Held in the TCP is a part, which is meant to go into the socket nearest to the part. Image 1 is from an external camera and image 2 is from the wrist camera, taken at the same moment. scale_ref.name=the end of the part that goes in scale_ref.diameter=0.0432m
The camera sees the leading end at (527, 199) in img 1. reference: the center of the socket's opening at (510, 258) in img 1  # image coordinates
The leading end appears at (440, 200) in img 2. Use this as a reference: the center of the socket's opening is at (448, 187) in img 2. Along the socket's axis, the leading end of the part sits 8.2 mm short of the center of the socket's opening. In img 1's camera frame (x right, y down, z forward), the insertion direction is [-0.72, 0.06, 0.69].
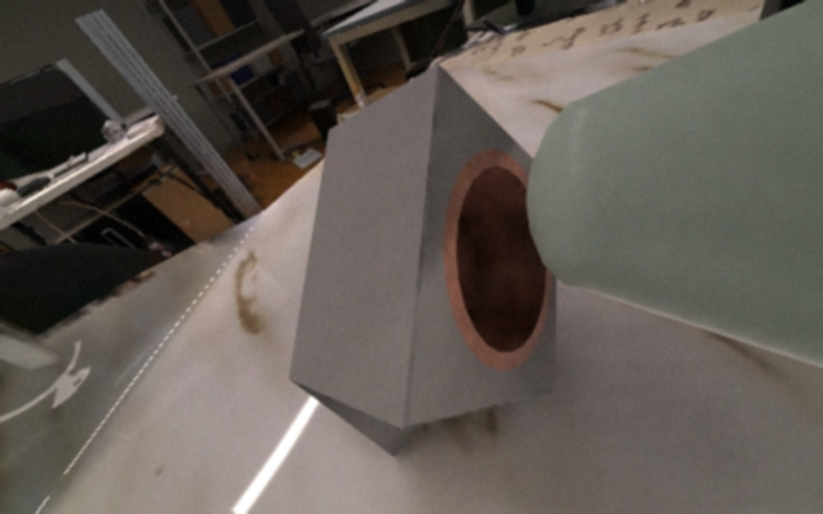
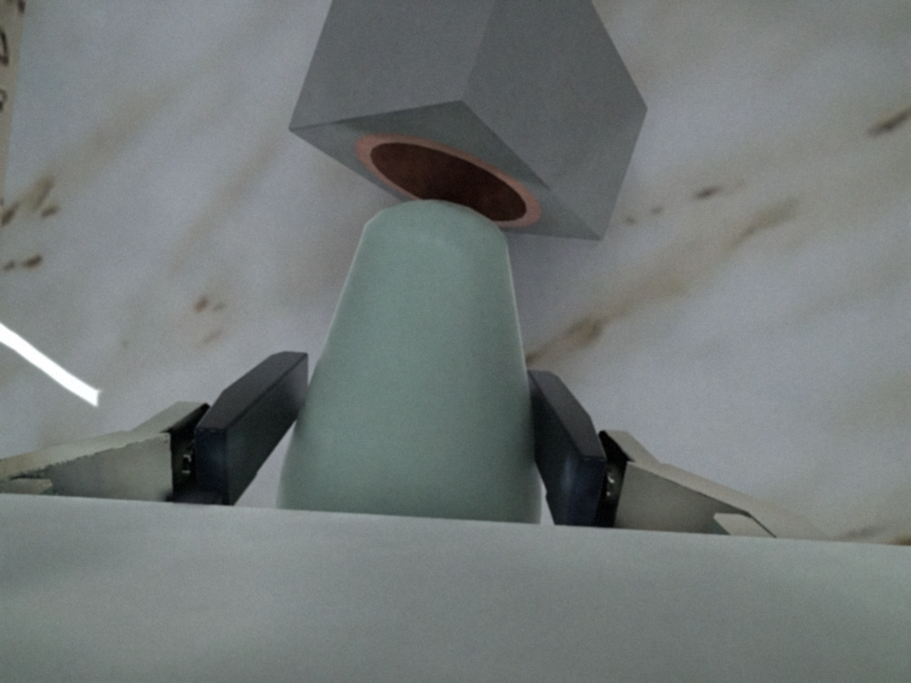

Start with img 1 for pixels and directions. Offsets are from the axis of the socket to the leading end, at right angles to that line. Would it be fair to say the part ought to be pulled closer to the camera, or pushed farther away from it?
pushed
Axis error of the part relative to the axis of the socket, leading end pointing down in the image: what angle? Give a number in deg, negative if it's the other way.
-7
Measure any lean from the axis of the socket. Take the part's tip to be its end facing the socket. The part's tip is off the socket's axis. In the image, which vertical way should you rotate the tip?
Down
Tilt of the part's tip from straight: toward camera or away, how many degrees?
Toward, 18°
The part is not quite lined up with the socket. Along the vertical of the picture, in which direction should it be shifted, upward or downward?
Downward
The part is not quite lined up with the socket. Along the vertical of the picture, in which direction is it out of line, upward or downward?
Upward
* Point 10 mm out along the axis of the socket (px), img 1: (552, 255)
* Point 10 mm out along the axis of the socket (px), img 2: (436, 222)
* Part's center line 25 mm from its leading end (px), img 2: (430, 303)
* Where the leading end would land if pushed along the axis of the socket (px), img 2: (451, 168)
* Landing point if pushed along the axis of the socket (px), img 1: (491, 206)
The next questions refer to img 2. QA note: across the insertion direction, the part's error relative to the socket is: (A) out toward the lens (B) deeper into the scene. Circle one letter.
A
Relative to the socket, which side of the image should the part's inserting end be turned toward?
Right
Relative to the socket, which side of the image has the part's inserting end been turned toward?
Left
